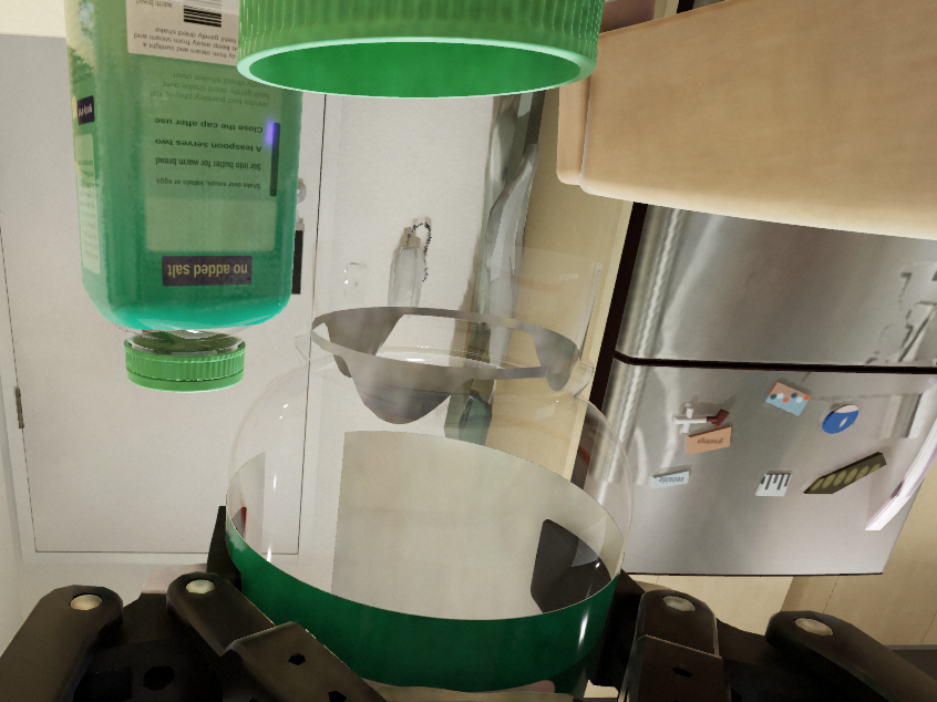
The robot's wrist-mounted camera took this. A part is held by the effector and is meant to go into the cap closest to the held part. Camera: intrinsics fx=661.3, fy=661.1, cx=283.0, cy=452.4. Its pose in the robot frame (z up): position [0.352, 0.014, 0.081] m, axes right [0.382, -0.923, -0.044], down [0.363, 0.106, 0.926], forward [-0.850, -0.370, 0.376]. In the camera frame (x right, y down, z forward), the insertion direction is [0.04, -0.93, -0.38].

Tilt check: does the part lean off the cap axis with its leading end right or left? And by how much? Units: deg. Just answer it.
0 degrees

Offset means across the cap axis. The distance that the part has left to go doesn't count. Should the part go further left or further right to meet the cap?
left

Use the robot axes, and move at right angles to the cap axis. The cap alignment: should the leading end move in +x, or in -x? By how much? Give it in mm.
-x, 9.7 mm

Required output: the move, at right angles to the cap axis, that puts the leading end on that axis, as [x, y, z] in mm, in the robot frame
[-9.7, 6.7, 0.0]

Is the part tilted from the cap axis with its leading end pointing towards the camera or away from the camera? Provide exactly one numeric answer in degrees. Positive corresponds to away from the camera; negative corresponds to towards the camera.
-1

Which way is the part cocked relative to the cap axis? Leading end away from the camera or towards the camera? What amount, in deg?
Towards, 1 degree

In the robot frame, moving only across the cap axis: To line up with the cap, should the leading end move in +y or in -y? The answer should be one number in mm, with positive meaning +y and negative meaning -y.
6.7

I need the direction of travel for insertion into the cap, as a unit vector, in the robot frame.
[0.00, 0.00, -1.00]

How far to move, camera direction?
4.3 mm away from the camera.

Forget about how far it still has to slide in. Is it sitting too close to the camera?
Yes

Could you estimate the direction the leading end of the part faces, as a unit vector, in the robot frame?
[0.02, 0.01, -1.00]
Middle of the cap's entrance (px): (408, 72)
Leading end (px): (451, 252)
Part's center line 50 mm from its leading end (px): (416, 498)
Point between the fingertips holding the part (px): (387, 534)
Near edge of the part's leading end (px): (456, 270)
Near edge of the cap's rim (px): (403, 38)
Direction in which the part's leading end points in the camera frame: [0.04, -0.92, -0.40]

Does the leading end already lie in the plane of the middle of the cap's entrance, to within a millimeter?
No
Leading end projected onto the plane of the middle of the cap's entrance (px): (475, 69)
